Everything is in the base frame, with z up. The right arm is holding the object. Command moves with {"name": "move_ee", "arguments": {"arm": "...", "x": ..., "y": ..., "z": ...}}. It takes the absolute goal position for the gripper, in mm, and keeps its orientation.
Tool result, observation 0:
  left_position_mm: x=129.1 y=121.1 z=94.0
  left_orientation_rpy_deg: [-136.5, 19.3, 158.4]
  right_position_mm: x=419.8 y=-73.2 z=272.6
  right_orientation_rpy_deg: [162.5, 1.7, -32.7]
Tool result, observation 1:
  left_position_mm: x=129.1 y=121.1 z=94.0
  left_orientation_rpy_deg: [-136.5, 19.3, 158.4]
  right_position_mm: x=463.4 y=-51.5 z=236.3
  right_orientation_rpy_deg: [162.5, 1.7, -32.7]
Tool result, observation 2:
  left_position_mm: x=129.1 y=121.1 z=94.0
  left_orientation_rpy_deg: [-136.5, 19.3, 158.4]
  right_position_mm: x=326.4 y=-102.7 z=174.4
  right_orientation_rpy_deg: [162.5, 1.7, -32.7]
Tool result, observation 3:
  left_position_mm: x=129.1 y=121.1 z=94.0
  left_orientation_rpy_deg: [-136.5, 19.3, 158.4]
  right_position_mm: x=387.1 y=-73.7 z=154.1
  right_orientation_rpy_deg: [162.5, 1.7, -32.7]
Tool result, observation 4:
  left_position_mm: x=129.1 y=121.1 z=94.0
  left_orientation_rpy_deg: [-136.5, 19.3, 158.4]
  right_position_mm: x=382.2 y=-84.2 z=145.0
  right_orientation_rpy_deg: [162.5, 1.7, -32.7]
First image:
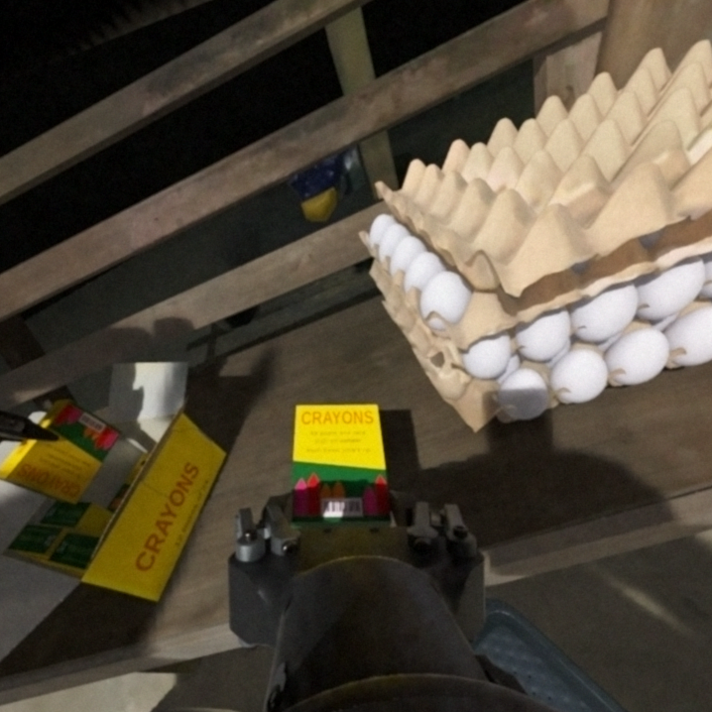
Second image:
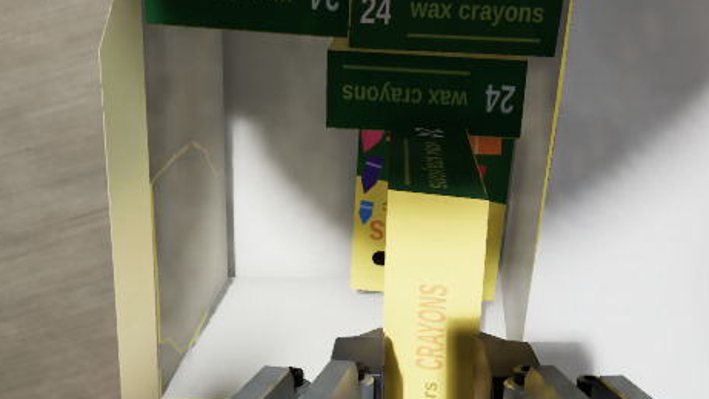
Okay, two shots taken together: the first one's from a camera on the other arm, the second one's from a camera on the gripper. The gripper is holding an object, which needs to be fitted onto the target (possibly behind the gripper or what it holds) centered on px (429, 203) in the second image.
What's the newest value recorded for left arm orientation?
[-136.5, 19.3, 158.4]
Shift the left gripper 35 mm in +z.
{"name": "move_ee", "arguments": {"arm": "left", "x": 129.1, "y": 121.1, "z": 129.0}}
